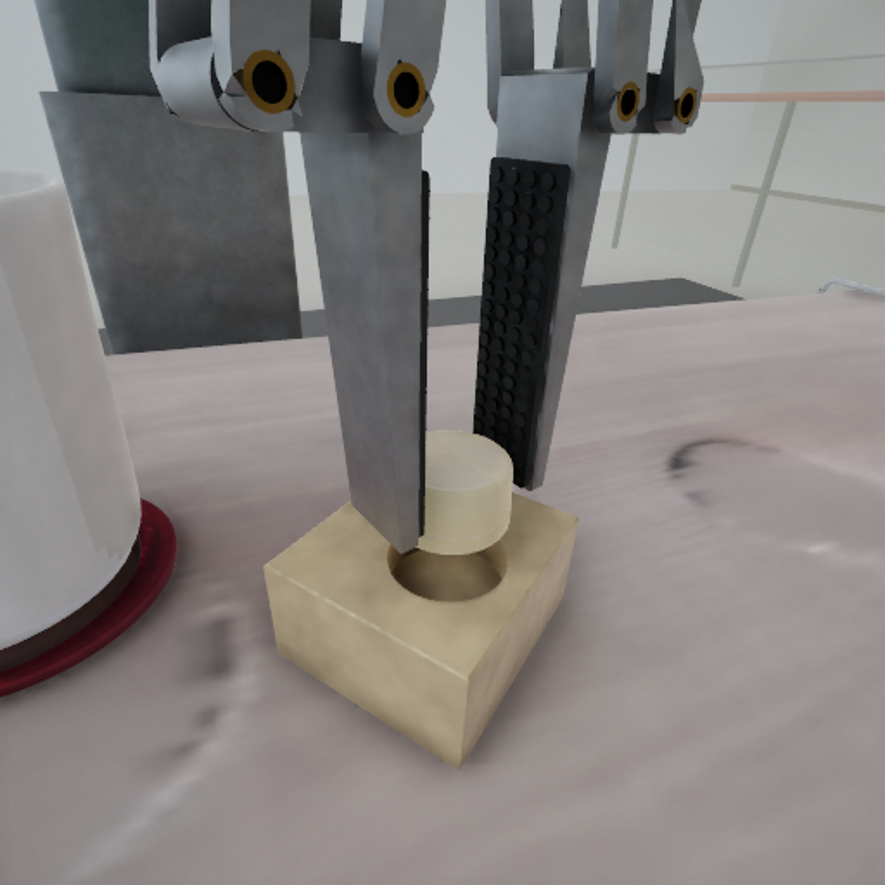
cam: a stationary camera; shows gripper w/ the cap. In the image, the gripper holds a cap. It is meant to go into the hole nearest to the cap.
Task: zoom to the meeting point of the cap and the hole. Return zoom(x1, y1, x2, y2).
zoom(340, 420, 560, 640)
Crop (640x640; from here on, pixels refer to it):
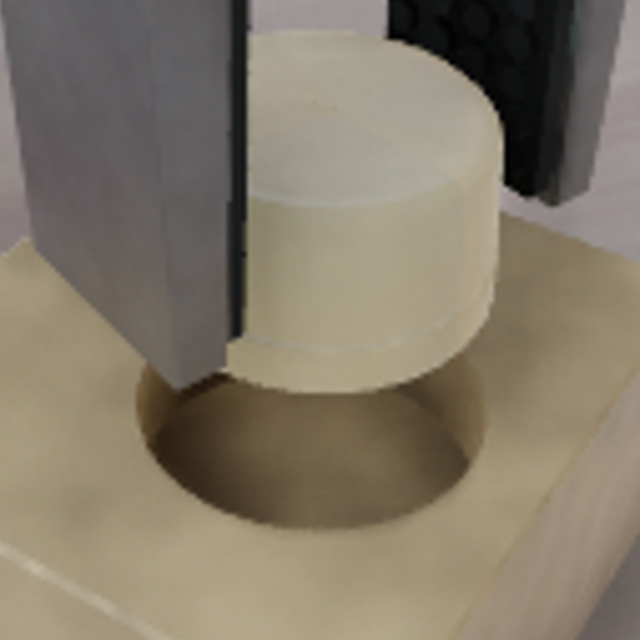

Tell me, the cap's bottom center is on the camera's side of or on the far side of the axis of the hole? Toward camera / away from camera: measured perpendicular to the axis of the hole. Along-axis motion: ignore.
Far side

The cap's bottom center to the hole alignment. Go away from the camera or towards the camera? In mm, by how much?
3.0 mm towards

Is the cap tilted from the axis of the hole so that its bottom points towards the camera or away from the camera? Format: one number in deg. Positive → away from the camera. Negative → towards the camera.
0.0

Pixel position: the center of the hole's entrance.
(312, 398)

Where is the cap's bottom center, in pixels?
(317, 277)

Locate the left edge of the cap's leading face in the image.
(143, 268)

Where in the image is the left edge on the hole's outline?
(137, 387)

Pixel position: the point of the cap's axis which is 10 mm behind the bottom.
(322, 182)

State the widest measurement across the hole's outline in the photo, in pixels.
352

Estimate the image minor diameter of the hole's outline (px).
242

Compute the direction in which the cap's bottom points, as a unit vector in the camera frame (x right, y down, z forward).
[-0.03, 0.86, 0.51]

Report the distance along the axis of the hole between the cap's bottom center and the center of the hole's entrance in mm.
11.0 mm

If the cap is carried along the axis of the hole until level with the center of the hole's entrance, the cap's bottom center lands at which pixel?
(312, 375)

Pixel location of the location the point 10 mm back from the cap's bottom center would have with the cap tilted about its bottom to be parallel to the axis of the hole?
(323, 182)
